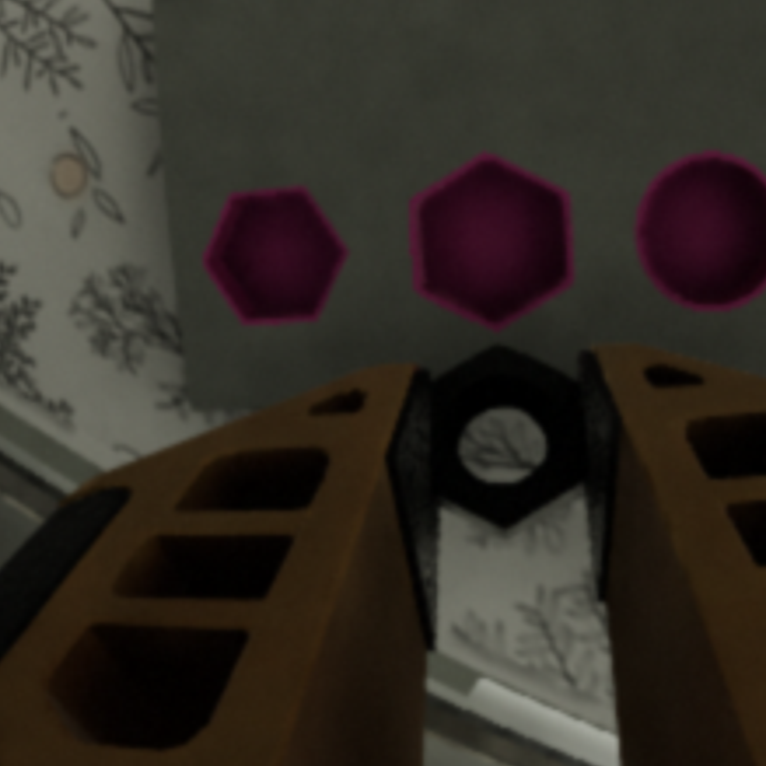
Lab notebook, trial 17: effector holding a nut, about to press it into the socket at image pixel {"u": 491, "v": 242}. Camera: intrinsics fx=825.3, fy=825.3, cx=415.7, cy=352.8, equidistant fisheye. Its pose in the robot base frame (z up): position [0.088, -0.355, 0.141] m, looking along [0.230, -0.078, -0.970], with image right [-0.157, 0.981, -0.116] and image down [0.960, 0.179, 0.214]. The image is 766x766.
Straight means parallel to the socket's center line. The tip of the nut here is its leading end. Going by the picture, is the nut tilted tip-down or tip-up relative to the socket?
tip-down
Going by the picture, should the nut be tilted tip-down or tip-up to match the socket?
tip-up
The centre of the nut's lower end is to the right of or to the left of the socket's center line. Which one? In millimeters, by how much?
2.5 mm right
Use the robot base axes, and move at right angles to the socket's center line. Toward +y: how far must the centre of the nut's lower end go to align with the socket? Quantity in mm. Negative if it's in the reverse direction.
-5.9
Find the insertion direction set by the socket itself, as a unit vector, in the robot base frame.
[0.00, 0.00, -1.00]
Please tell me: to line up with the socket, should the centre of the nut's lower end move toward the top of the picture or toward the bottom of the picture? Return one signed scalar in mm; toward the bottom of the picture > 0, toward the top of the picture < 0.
-21.8
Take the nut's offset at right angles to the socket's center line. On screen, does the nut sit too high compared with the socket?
No
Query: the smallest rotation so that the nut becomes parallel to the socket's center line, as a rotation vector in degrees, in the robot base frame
[-6, 31, 0]
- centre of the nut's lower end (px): x=503, y=454
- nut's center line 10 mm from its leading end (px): x=501, y=433
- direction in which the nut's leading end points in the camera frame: [0.12, 0.33, 0.94]
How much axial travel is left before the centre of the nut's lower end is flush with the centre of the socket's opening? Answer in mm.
Unclear from nearly end-on: probably 17 to 29 mm. A look from the side would help.
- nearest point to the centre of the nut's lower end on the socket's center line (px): x=484, y=261
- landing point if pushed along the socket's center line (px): x=506, y=393
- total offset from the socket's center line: 22.0 mm
